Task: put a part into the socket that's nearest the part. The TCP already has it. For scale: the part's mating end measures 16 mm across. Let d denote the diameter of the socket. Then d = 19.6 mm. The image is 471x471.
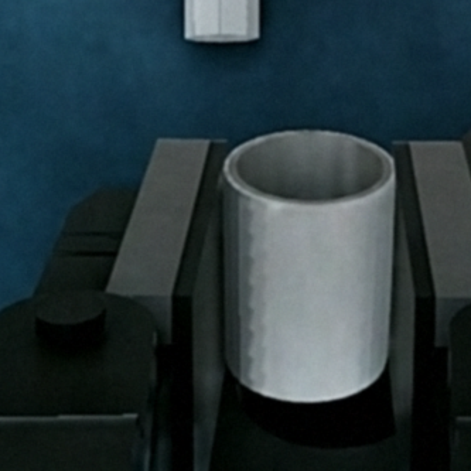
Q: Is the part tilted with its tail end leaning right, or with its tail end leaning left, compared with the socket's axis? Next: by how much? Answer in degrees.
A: 0 degrees

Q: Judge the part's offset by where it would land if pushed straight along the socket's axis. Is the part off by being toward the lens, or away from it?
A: Toward the lens, 8 mm.

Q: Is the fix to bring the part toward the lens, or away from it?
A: Away from the lens, 8 mm.

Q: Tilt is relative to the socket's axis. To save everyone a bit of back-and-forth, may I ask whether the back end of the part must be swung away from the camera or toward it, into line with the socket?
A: Toward

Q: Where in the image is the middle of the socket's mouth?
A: (331, 385)

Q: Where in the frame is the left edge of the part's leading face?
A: (225, 355)

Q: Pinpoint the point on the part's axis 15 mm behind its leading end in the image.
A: (309, 218)

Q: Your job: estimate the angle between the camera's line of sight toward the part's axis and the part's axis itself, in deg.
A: 57 degrees

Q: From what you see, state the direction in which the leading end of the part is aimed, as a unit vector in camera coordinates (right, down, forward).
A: [-0.03, 0.95, 0.30]

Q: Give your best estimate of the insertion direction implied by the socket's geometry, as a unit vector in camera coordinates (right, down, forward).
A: [-0.03, 0.93, 0.37]

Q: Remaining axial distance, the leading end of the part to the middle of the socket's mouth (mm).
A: 10 mm

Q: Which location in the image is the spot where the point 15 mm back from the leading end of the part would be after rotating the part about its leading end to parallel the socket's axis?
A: (309, 223)

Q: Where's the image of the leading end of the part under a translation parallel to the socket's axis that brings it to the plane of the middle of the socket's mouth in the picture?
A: (304, 438)
